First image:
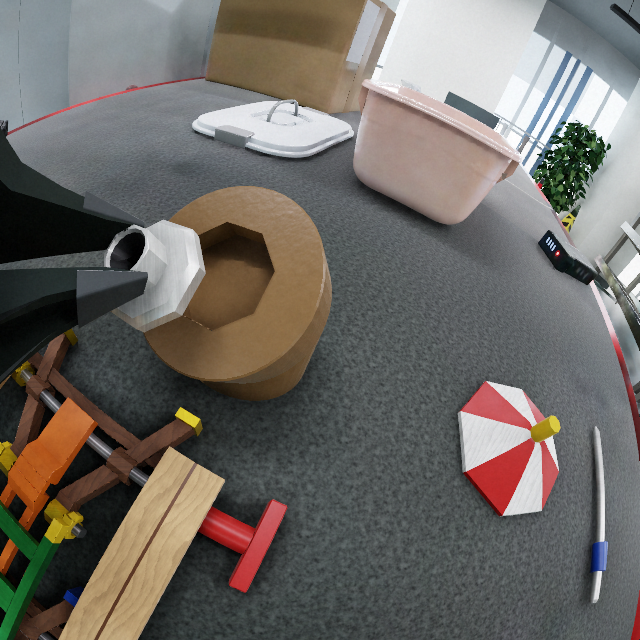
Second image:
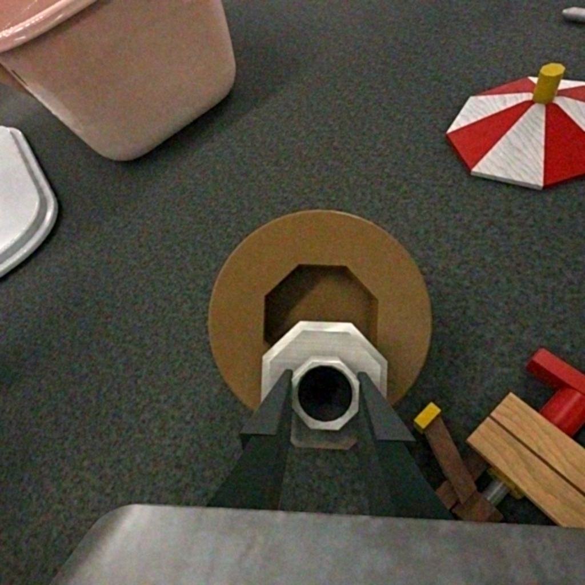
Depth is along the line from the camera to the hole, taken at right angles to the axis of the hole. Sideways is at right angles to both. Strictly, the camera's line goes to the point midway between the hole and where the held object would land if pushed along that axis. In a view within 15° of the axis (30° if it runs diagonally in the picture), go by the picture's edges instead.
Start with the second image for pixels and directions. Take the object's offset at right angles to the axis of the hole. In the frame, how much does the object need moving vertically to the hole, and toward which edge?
21.7 mm, toward the top edge
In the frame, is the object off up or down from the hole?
down
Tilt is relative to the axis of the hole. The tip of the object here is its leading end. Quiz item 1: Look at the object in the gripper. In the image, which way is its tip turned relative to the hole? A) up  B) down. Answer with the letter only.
B
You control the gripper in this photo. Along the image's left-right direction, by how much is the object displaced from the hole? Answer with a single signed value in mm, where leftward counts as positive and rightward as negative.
+0.9 mm
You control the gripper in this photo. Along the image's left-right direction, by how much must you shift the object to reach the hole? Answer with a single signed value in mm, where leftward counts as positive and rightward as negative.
-0.9 mm
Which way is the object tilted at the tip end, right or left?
Right
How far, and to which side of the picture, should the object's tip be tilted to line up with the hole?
4° to the left
